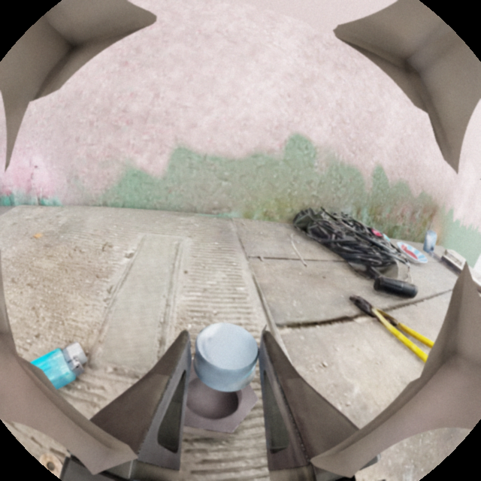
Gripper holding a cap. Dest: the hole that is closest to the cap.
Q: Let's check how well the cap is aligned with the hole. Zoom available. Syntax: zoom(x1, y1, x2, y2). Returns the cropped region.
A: zoom(160, 320, 290, 450)
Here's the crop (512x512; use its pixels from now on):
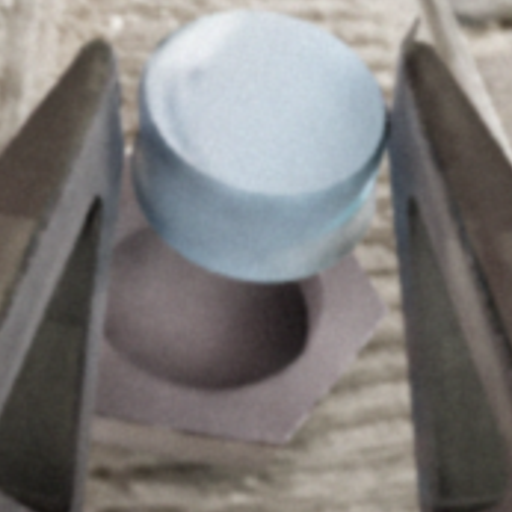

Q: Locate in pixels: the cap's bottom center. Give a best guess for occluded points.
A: [253, 177]

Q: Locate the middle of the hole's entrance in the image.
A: [203, 284]

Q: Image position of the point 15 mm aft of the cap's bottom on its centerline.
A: [269, 119]

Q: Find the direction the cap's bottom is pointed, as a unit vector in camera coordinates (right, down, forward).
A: [-0.19, 0.90, 0.40]

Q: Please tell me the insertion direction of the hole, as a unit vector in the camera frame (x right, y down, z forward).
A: [-0.17, 0.89, 0.42]

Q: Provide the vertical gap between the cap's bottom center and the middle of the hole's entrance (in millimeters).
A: 19

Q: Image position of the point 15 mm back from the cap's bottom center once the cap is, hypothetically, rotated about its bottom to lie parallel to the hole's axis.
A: [268, 121]

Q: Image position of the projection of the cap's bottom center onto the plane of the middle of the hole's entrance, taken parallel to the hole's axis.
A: [239, 234]

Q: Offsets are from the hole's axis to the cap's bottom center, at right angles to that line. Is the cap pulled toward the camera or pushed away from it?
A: pushed

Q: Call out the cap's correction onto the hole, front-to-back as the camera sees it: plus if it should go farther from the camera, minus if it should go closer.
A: -10 mm

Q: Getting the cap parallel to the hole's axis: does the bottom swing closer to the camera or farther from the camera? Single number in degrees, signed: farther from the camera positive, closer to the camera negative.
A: 1

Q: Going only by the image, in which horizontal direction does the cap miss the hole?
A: Rightward

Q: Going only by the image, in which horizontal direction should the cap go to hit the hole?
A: Leftward
